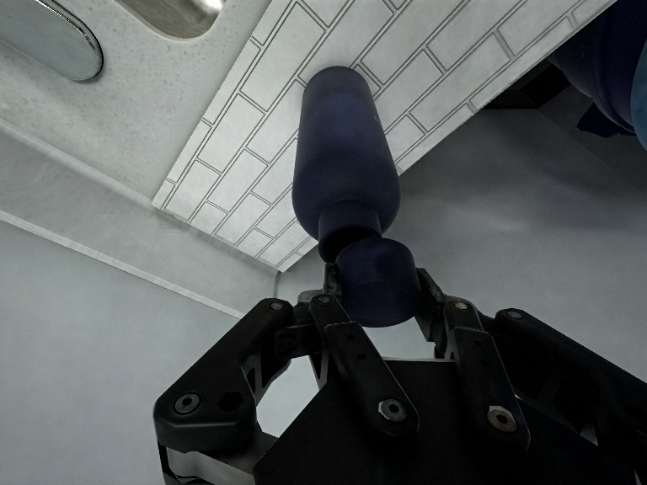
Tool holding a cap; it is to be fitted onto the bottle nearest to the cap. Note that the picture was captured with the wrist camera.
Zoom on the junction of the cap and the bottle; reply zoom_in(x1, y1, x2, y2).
zoom_in(290, 160, 460, 330)
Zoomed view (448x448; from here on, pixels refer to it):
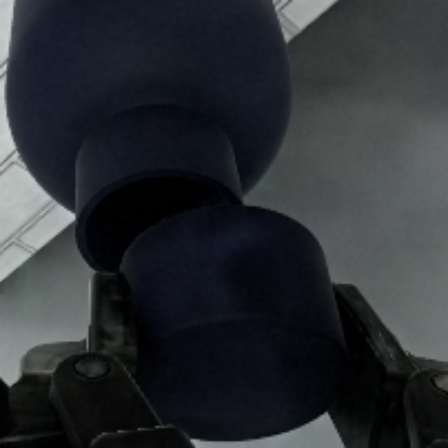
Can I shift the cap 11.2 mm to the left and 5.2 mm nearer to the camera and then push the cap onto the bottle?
Yes. It's already straight, so go ahead.
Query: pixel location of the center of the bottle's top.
(161, 234)
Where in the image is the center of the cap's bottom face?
(220, 273)
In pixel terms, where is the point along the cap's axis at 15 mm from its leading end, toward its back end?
(227, 332)
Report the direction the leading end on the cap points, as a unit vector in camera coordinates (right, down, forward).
[0.02, -0.72, 0.69]
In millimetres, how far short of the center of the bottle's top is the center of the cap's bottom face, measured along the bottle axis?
8.5 mm
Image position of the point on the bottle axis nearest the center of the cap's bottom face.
(164, 263)
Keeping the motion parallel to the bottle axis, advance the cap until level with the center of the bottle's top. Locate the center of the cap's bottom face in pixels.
(215, 244)
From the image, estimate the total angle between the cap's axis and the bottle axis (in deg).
2
